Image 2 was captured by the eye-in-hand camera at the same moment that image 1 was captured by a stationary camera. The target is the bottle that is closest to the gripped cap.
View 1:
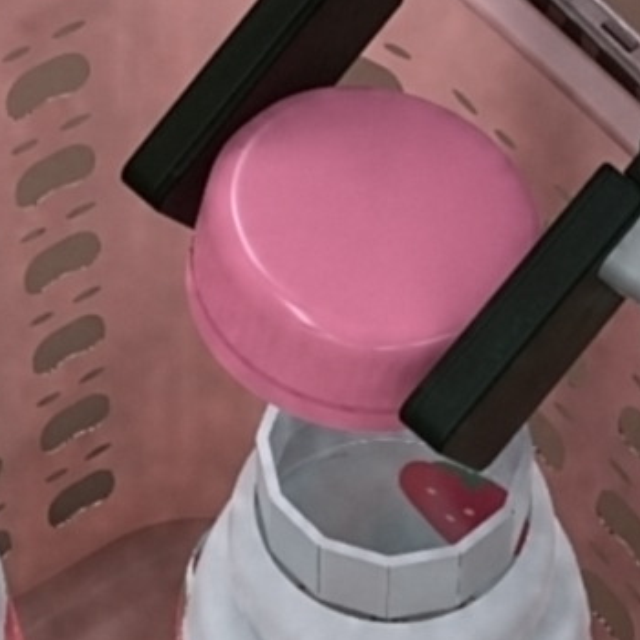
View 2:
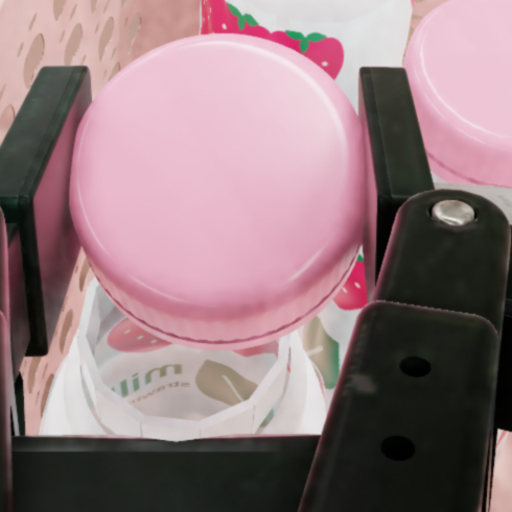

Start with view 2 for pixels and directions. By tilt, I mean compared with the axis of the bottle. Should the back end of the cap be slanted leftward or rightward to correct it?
It should be slanted rightward.
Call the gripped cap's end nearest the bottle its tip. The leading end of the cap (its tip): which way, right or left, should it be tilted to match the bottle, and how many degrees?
Left, 4°
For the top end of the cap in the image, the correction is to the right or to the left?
right
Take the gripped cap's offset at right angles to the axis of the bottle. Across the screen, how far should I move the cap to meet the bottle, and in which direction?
5.5 mm to the left
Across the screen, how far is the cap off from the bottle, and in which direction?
5.5 mm to the right
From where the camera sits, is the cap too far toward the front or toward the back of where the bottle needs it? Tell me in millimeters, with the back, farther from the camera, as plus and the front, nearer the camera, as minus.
+2.3 mm
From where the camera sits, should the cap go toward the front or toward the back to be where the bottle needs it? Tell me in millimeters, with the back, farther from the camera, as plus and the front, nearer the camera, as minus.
-2.3 mm
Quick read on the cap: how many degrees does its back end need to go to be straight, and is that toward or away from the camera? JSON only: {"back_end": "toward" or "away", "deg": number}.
{"back_end": "away", "deg": 10}
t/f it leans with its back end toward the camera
true
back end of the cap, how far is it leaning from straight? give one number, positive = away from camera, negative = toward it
-10°
